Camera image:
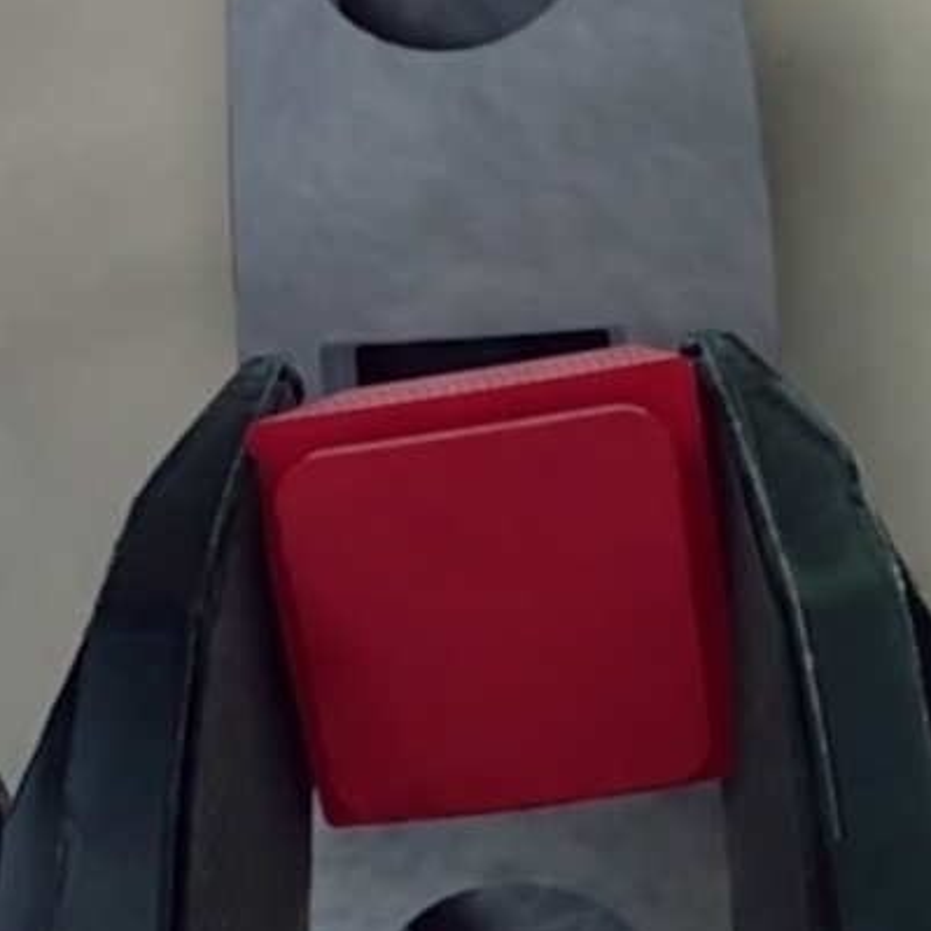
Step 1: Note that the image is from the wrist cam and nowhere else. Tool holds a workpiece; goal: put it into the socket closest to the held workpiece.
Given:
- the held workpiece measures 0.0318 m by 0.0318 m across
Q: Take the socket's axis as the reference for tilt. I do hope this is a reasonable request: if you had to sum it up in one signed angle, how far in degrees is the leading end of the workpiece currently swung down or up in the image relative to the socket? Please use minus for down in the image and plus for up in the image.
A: +1.8°
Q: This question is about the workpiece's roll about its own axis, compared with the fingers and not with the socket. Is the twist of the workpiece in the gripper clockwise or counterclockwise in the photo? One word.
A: counterclockwise
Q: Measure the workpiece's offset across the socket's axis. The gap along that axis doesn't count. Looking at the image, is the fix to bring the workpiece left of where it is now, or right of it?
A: The fix is to bring it left.
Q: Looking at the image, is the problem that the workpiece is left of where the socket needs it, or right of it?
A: It's right of it.
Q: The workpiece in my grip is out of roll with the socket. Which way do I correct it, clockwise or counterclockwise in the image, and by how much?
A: Clockwise, by 5.3°.
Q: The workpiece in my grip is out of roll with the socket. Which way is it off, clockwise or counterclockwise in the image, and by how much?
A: Counterclockwise, by 5.3°.
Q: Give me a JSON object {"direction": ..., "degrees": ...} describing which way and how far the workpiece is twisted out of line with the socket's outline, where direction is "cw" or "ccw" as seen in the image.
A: {"direction": "ccw", "degrees": 5.3}
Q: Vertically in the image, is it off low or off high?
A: Low
